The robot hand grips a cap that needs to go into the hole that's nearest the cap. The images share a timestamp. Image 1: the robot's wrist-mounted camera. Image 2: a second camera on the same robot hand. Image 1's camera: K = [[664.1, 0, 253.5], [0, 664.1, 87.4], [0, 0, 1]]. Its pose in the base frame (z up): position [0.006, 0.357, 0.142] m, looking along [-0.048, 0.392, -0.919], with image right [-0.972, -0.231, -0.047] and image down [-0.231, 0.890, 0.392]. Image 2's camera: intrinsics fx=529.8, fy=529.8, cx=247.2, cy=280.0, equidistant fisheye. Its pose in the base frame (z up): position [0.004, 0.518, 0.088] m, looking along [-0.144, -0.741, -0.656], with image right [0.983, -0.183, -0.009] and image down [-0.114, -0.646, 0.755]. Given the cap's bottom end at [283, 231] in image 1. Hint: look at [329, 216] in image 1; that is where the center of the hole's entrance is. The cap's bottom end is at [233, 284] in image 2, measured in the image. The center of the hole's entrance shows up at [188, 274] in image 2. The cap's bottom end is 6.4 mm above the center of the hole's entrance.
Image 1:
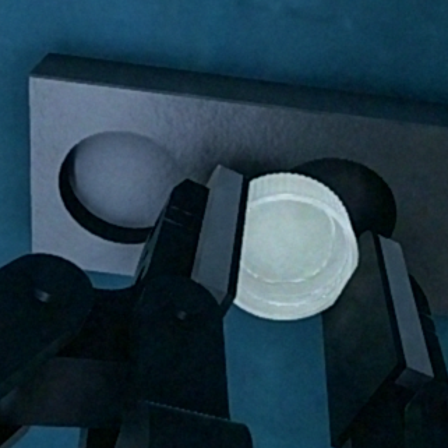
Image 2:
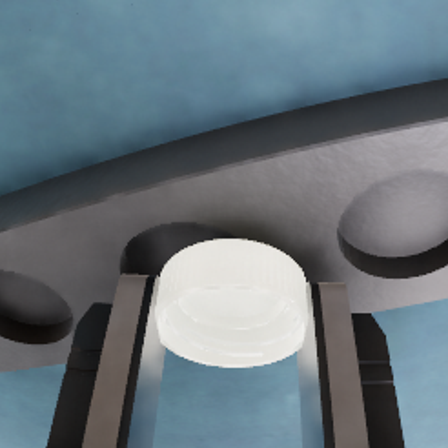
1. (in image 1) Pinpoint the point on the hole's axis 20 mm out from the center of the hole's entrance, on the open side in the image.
[335, 273]
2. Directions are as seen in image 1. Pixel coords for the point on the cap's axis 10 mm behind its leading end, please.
[284, 257]
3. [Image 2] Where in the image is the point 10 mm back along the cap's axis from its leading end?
[231, 327]
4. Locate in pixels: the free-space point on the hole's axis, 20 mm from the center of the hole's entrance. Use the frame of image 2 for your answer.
[180, 352]
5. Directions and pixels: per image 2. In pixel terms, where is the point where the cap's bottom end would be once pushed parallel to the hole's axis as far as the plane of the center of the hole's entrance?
[233, 260]
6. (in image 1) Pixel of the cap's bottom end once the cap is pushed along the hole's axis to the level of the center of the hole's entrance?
[283, 214]
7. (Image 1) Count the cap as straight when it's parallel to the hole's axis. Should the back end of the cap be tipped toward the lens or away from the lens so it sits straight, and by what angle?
Away from the lens, 4°
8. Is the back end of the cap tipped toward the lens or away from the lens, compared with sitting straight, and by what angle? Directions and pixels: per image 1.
Toward the lens, 4°
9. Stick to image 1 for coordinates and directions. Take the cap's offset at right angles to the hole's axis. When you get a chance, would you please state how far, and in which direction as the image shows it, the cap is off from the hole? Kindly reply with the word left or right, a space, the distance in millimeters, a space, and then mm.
left 10.5 mm
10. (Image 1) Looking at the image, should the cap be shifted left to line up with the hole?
No
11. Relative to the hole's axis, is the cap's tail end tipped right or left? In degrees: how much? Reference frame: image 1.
Right, 3°
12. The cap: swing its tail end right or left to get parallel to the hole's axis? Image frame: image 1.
Left
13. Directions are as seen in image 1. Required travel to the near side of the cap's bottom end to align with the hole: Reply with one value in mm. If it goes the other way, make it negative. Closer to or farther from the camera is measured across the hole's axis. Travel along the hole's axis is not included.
-0.8
